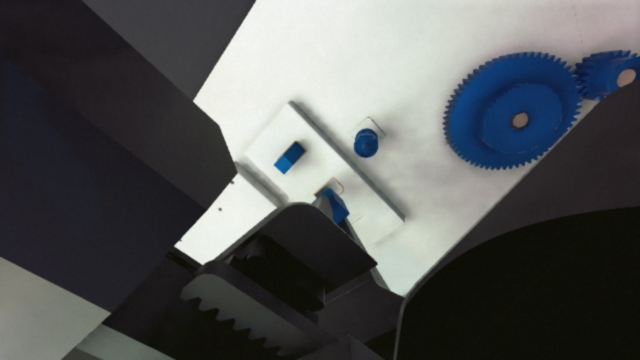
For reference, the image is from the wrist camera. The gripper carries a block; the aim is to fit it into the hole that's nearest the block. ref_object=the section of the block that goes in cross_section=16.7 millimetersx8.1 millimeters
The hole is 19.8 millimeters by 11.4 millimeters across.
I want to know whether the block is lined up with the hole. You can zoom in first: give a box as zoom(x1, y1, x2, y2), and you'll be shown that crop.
zoom(260, 140, 360, 240)
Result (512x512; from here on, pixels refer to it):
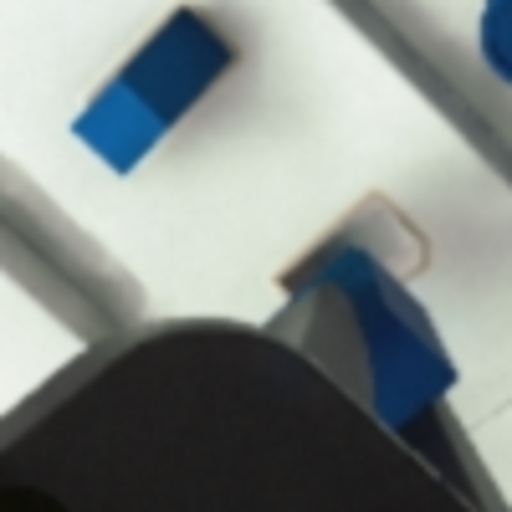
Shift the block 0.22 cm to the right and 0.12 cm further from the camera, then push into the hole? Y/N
No. Tilt the block's tail end 14° to the left and 9° further from the camera, pivoting on its leading end. Turn it 2° anticlockwise, as seen from its tail end. Then make that move, and guide it straight in.
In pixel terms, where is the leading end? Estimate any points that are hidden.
x=324, y=307
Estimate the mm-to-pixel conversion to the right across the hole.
7.2
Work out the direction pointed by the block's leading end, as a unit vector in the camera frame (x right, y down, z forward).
[-0.10, -0.34, 0.93]
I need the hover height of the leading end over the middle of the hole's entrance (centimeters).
1.40
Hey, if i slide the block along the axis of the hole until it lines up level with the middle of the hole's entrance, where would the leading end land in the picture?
x=340, y=257
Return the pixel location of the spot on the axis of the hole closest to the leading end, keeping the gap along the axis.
x=338, y=319
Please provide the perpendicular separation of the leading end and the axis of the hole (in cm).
0.25
